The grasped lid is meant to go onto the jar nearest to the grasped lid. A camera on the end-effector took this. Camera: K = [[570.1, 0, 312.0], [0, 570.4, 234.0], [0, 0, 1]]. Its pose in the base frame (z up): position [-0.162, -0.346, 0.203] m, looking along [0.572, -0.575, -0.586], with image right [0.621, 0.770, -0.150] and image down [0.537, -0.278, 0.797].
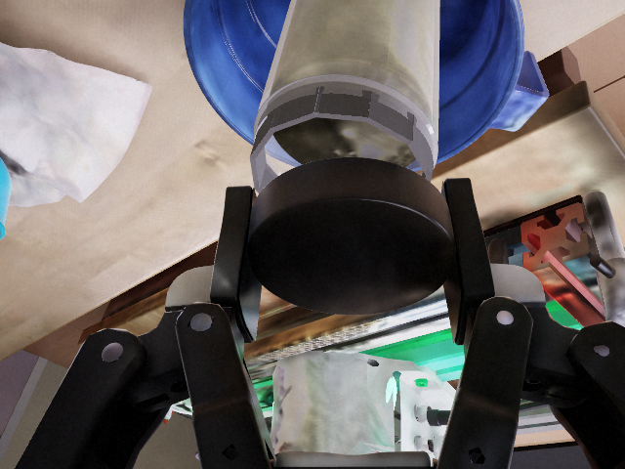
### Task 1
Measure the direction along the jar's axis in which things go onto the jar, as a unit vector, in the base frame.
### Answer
[0.00, 0.00, -1.00]
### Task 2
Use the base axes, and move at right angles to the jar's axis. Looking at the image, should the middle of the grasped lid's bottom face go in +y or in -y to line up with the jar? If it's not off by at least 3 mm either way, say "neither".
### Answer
+y
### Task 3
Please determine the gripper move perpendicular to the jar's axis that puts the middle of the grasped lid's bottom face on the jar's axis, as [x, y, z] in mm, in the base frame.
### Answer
[-11.5, 4.3, 0.0]
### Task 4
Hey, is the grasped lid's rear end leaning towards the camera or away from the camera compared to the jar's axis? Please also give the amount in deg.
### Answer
3° towards
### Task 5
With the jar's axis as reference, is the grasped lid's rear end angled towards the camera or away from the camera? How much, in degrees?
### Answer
3° towards
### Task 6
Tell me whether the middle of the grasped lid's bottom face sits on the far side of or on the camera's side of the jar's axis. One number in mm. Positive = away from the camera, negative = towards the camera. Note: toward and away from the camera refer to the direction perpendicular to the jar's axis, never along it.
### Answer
11.4
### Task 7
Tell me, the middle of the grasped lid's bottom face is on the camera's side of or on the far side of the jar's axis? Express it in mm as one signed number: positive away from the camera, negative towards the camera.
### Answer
11.4
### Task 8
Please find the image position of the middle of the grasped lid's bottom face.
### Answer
(349, 225)
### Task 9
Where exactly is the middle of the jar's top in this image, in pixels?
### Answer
(338, 182)
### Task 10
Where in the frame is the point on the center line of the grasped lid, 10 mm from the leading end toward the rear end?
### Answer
(350, 255)
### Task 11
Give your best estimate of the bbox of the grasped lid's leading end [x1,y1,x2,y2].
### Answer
[250, 154, 450, 279]
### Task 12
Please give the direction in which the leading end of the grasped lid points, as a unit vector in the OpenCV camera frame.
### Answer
[0.02, -0.78, 0.62]
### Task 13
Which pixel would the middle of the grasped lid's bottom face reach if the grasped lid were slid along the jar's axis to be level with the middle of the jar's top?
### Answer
(351, 212)
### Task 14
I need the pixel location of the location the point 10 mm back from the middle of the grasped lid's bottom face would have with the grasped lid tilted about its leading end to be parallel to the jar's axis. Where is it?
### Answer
(345, 256)
